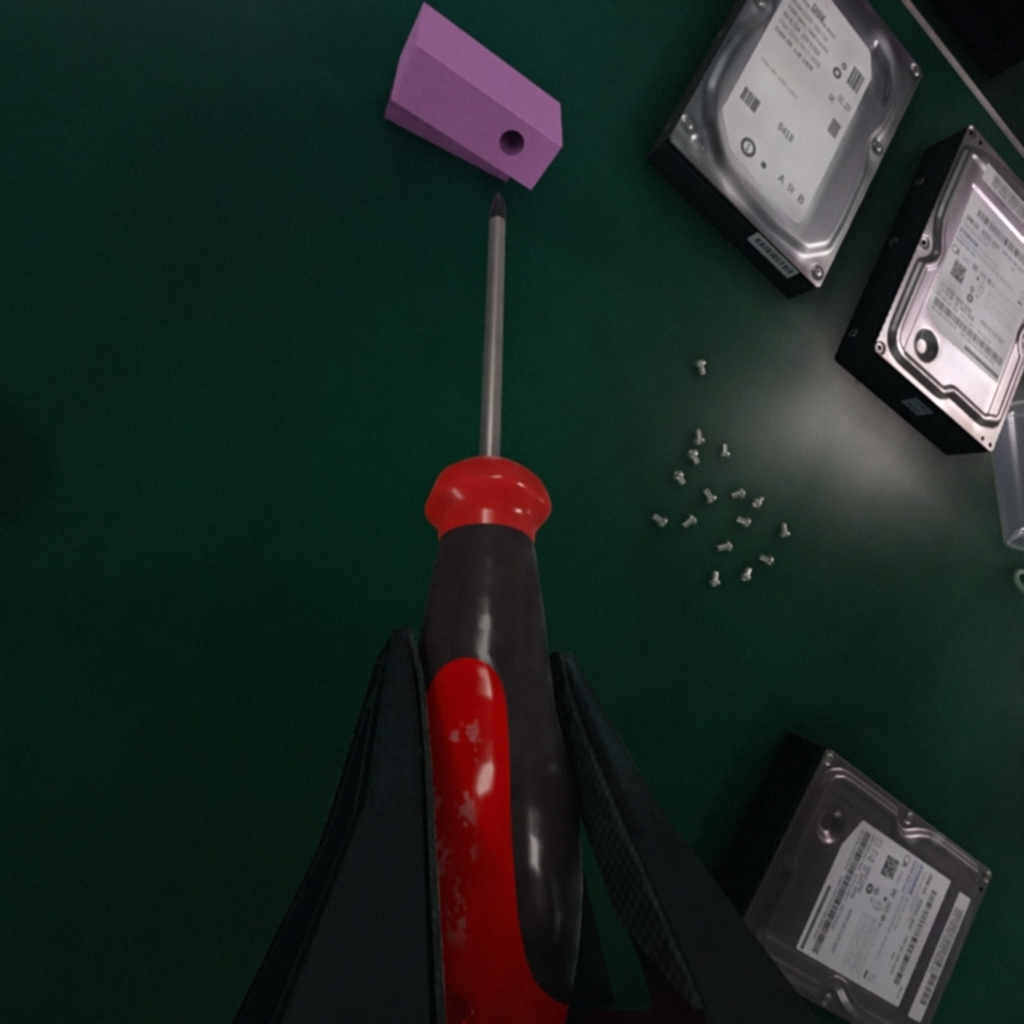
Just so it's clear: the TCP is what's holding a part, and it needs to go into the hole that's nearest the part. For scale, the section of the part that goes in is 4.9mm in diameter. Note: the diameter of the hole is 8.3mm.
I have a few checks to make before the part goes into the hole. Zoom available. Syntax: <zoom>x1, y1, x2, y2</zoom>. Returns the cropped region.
<zoom>410, 70, 590, 250</zoom>
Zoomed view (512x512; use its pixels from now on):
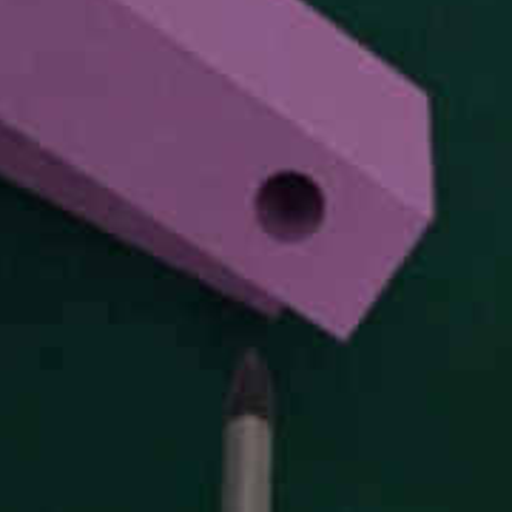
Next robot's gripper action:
Shift the part 4 mm right. Then guide it straight in.
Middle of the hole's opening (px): (289, 207)
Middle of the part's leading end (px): (251, 353)
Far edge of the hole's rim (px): (288, 243)
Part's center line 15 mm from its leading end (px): (247, 442)
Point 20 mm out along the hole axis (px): (287, 307)
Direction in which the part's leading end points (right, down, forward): [0.02, -0.87, 0.50]
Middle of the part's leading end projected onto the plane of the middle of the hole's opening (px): (257, 207)
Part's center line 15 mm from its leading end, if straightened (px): (247, 440)
